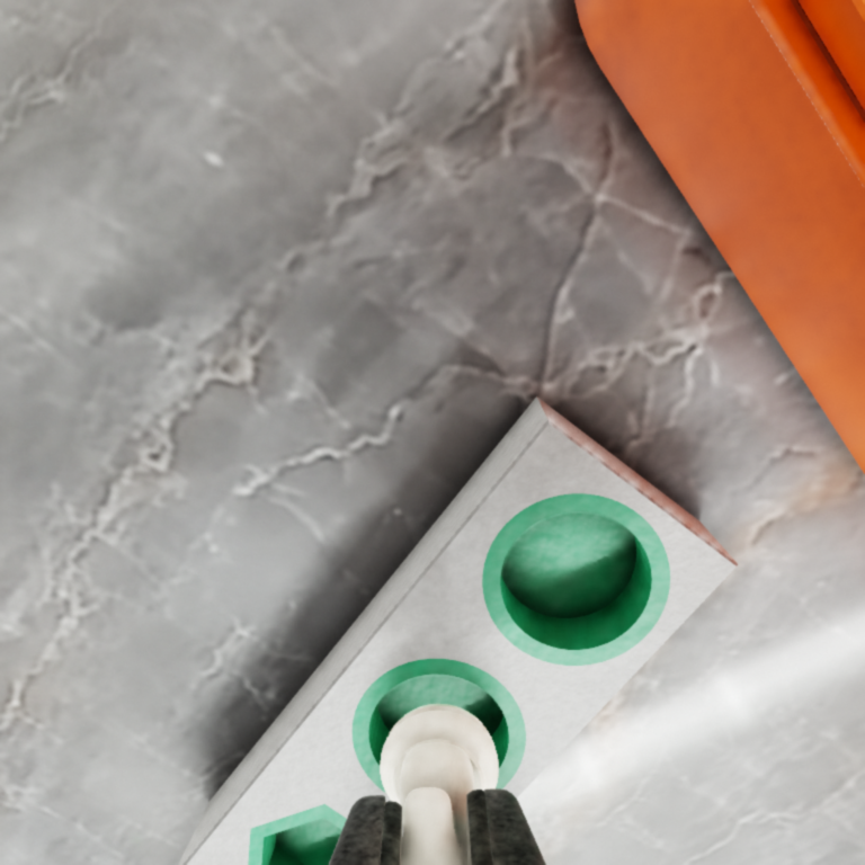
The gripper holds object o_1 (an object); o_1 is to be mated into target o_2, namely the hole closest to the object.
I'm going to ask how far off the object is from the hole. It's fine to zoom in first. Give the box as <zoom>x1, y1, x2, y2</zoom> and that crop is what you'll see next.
<zoom>280, 555, 590, 865</zoom>
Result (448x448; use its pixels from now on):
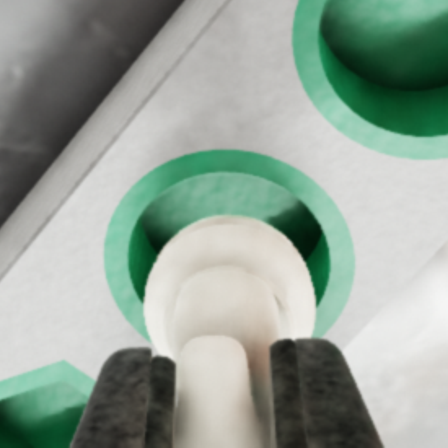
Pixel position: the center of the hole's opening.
[228, 262]
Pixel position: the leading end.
[230, 283]
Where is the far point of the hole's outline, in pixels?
[222, 349]
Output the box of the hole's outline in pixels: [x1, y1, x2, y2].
[127, 172, 330, 349]
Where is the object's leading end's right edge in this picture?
[310, 290]
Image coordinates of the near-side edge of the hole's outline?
[234, 172]
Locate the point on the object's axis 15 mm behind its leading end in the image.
[225, 377]
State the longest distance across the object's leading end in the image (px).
160
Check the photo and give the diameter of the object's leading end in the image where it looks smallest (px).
145
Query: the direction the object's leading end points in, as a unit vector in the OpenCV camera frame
[0.04, -0.16, 0.99]
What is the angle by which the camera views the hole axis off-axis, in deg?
36.6
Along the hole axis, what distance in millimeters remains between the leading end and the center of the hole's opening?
5.6 mm
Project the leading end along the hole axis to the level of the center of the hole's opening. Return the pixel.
[232, 251]
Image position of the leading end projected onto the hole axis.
[226, 295]
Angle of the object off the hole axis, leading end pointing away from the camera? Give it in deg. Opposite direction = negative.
3.9
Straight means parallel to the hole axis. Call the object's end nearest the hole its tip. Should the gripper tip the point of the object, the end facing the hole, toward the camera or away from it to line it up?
Toward the camera
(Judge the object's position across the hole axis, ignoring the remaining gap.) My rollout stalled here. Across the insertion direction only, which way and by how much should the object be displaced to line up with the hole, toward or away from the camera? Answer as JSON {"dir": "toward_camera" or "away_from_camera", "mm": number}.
{"dir": "away_from_camera", "mm": 1.5}
